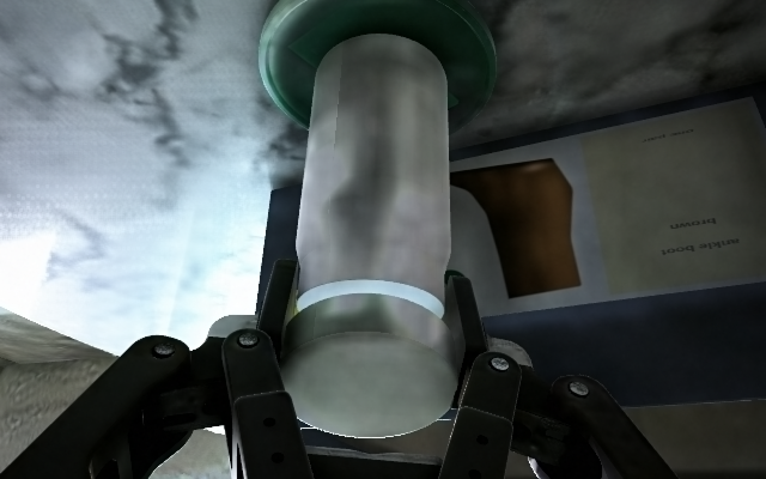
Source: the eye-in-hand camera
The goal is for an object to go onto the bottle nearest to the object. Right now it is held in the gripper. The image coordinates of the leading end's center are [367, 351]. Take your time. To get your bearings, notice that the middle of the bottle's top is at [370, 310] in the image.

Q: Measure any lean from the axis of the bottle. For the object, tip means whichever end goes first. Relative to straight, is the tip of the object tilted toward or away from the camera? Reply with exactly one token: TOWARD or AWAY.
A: AWAY
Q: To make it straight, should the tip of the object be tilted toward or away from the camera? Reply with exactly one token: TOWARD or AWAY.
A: TOWARD
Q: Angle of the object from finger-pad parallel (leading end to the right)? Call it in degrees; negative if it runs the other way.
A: 0
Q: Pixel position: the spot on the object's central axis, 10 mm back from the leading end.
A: [366, 381]
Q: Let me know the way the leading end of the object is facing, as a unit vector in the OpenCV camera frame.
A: [0.01, -0.67, 0.74]
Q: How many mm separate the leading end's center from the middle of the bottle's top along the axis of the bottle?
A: 12.4 mm
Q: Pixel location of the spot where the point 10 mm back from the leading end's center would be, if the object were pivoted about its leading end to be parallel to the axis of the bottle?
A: [366, 386]
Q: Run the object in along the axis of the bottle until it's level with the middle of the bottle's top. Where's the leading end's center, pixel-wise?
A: [369, 311]
